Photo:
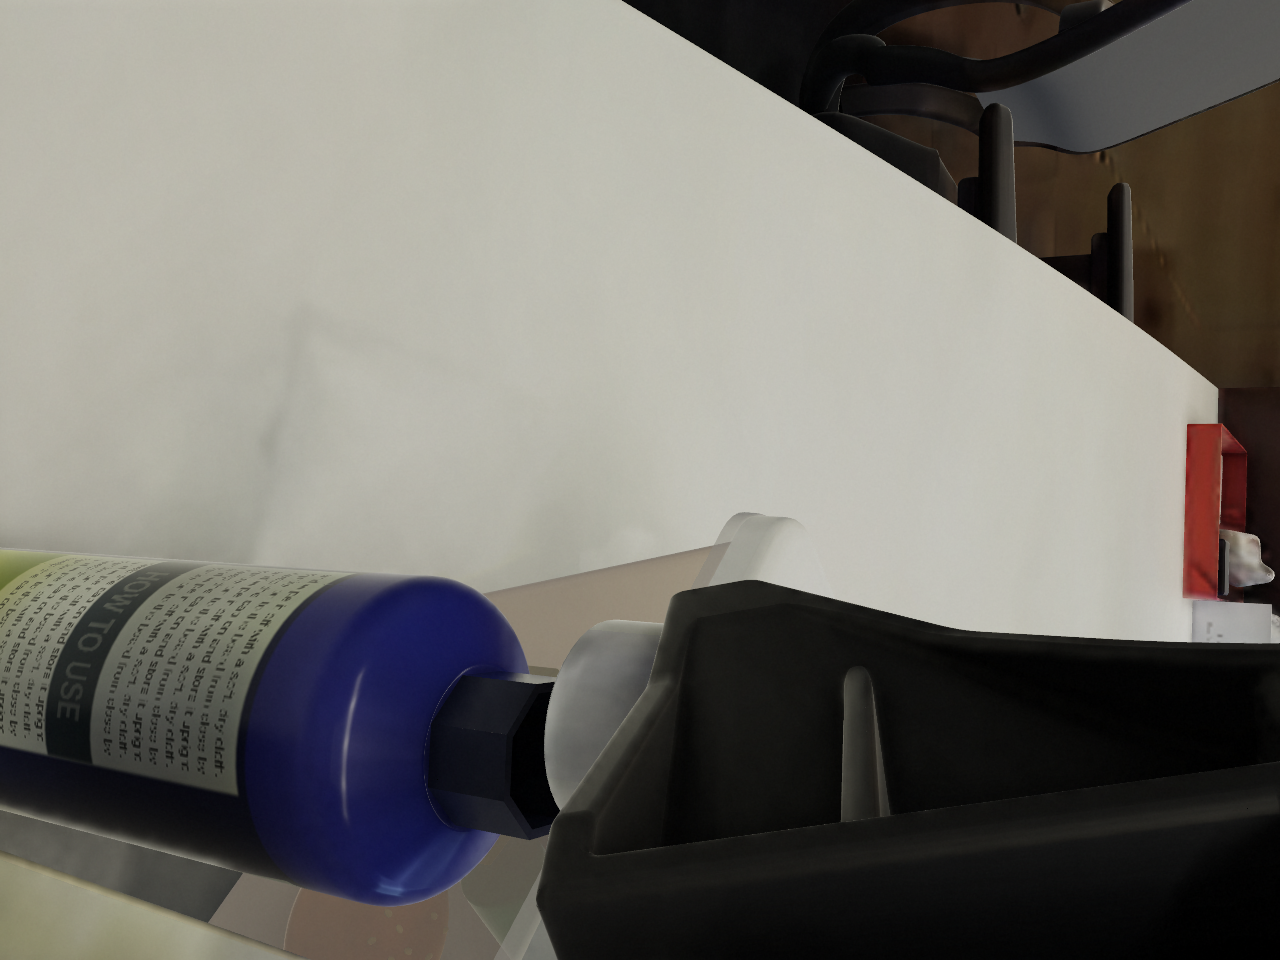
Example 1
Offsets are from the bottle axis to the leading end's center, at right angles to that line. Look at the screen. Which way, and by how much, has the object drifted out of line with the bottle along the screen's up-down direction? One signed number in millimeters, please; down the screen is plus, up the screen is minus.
-6.0 mm
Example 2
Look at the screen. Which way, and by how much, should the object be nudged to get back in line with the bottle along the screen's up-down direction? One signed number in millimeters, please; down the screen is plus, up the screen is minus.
+6.0 mm
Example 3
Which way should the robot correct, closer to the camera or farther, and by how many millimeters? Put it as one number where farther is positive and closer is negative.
+3.5 mm
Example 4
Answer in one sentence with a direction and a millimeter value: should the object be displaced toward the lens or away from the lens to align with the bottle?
It should be displaced 3.5 mm away from the lens.
